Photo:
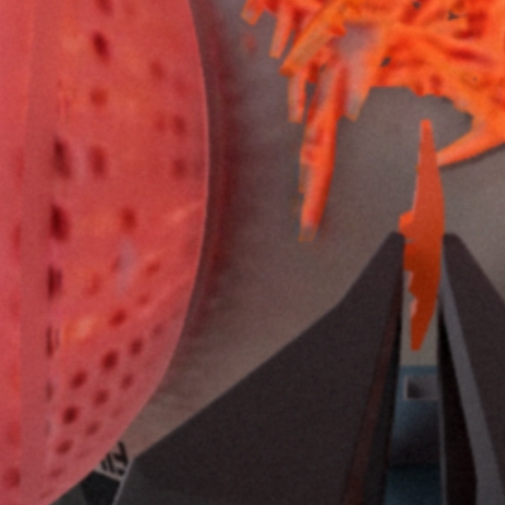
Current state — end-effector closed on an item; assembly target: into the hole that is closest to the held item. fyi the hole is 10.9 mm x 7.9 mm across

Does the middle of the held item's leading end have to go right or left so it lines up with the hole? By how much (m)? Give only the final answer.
0.0032 m right
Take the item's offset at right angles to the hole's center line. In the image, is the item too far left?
Yes
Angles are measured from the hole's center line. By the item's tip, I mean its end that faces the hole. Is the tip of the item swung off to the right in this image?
No.
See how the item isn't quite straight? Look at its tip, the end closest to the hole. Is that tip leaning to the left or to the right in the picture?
Left
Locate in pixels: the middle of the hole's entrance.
(431,387)
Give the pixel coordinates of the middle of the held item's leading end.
(415,343)
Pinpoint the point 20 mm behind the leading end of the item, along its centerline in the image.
(421,261)
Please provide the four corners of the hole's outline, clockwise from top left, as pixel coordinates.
(406,376), (455,375), (456,398), (405,398)
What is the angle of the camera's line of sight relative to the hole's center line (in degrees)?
49.1
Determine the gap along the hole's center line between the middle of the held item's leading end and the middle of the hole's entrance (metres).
0.0126
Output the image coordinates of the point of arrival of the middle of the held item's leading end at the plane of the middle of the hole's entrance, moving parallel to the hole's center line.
(416,387)
